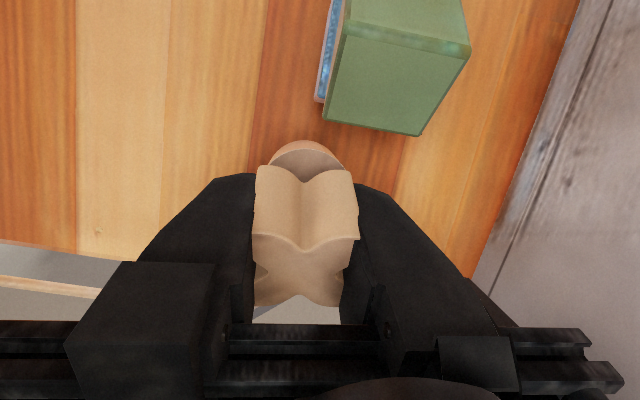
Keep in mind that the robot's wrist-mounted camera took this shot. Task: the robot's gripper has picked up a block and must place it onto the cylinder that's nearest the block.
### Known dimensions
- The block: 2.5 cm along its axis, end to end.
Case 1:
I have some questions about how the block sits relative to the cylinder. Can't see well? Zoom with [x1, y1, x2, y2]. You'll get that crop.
[190, 110, 440, 360]
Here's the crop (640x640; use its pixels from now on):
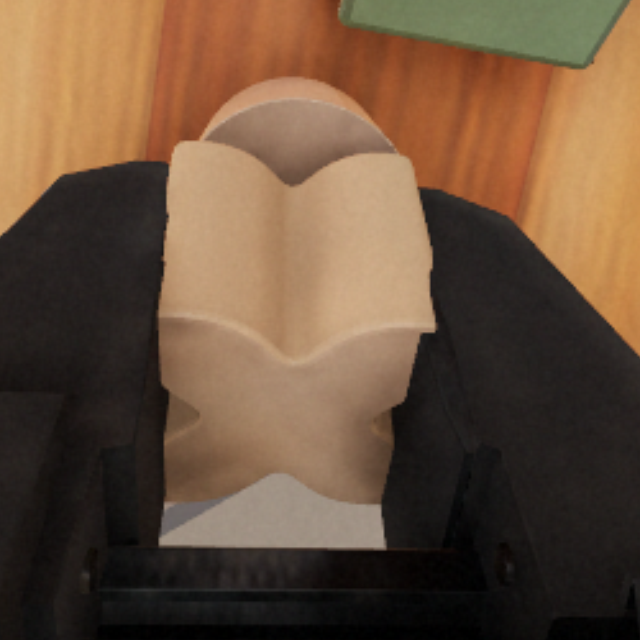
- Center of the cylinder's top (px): [295, 222]
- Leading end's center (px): [286, 240]
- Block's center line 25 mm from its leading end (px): [287, 422]
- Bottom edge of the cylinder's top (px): [297, 338]
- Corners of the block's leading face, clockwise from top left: [171, 136], [415, 152], [381, 326], [174, 317]
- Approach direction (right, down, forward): [-0.06, -0.26, 0.96]
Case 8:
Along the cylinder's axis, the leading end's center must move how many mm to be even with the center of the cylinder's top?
Can't tell exactly from nearly end-on: roughly 4 to 15 mm. A look from the side would help.
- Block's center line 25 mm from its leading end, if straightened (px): [289, 325]
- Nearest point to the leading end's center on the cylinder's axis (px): [296, 235]
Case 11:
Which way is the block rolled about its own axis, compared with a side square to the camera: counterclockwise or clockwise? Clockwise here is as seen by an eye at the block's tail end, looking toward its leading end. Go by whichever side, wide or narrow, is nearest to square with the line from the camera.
Clockwise
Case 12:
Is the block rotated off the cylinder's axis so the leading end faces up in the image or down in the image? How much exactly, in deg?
Up, 22.5°
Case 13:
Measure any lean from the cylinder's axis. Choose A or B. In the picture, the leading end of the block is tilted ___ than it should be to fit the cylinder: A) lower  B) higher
B
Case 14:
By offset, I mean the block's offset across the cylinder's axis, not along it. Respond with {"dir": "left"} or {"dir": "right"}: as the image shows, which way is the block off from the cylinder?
{"dir": "left"}
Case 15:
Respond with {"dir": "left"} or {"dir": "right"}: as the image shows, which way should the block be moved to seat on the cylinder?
{"dir": "right"}
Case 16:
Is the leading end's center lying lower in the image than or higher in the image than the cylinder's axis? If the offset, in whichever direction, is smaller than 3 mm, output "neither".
neither
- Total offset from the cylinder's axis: 1.2 mm
